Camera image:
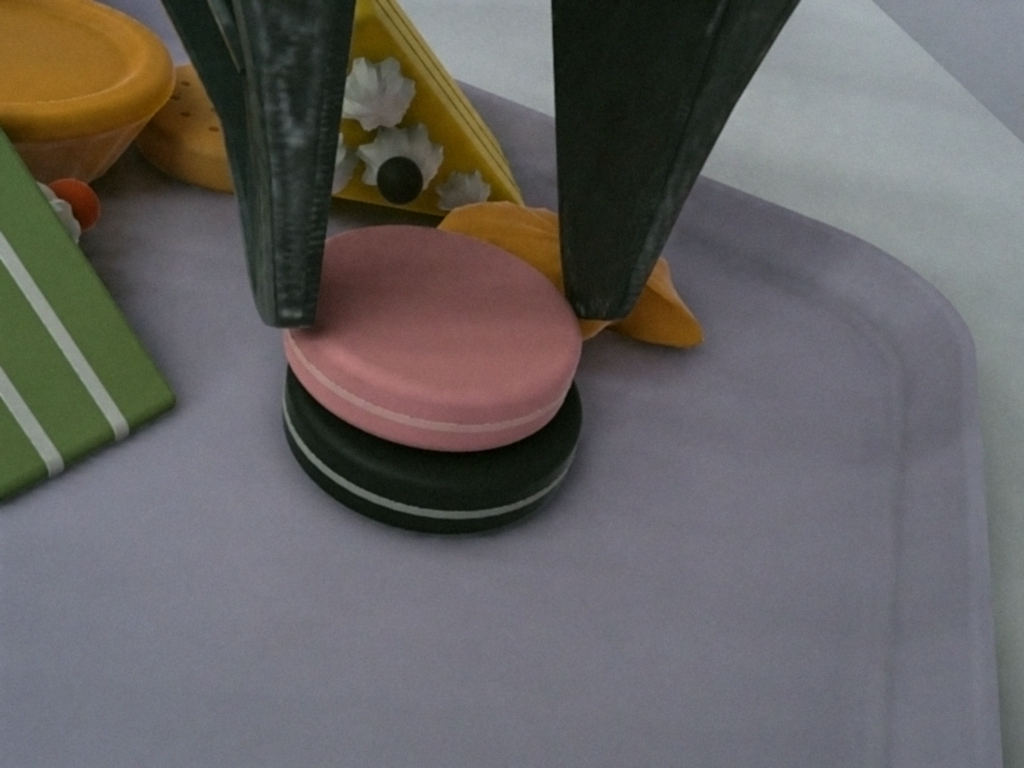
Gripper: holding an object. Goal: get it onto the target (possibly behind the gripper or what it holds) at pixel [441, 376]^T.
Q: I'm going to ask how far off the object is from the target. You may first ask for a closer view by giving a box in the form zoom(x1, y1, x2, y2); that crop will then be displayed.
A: zoom(170, 208, 730, 768)
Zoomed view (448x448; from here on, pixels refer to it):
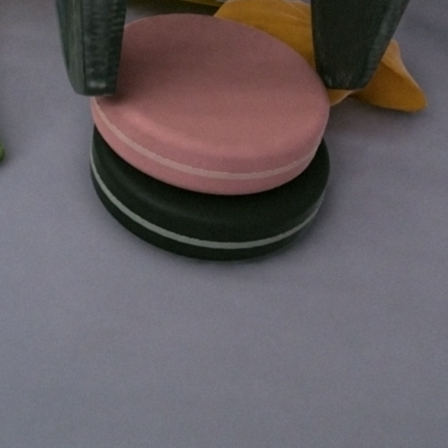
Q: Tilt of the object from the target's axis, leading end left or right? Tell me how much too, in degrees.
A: 0.9° left
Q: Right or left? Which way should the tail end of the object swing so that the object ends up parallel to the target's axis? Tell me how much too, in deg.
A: 0.9° left
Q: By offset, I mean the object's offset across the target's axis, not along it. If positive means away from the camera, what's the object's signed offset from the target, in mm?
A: +2 mm
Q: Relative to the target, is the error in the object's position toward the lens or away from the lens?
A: Away from the lens
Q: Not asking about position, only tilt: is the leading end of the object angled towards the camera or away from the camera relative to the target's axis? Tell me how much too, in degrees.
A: 0.9° towards
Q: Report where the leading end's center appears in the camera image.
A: (206, 119)
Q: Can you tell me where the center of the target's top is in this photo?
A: (217, 134)
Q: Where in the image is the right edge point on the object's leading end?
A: (315, 146)
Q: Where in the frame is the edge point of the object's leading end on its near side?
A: (187, 194)
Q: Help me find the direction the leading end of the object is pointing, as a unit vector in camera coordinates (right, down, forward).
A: [-0.25, 0.76, 0.60]
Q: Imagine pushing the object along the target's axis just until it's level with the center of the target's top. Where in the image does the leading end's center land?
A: (204, 126)
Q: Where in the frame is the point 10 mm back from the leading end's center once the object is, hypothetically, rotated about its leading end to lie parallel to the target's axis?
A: (215, 77)
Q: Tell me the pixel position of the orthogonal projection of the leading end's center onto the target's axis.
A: (218, 127)
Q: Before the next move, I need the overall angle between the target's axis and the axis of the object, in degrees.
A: 1.3
